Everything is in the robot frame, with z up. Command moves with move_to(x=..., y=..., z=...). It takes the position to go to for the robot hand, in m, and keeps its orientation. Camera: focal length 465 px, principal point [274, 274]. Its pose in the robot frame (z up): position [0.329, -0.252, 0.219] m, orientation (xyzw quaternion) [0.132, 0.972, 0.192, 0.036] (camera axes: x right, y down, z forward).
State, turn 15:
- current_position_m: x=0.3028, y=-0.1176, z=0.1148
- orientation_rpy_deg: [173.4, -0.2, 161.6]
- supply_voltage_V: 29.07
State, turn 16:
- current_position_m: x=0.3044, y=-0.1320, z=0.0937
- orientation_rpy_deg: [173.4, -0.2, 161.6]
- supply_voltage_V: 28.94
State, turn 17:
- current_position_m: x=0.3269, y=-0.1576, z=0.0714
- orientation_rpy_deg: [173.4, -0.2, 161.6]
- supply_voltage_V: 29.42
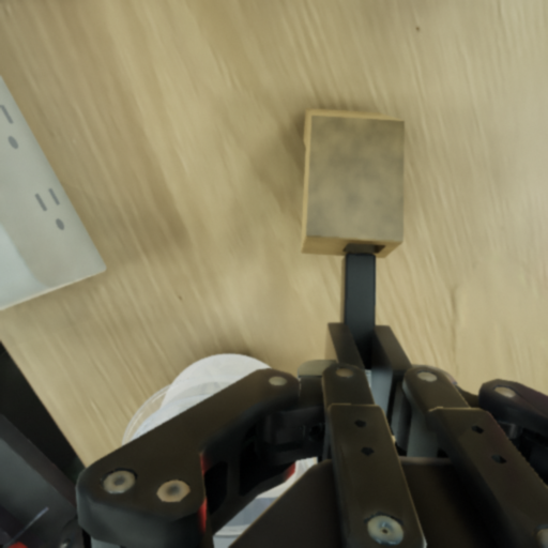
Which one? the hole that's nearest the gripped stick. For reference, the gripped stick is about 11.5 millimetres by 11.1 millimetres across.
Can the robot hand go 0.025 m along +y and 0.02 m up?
move_to(x=0.3269, y=-0.1326, z=0.0914)
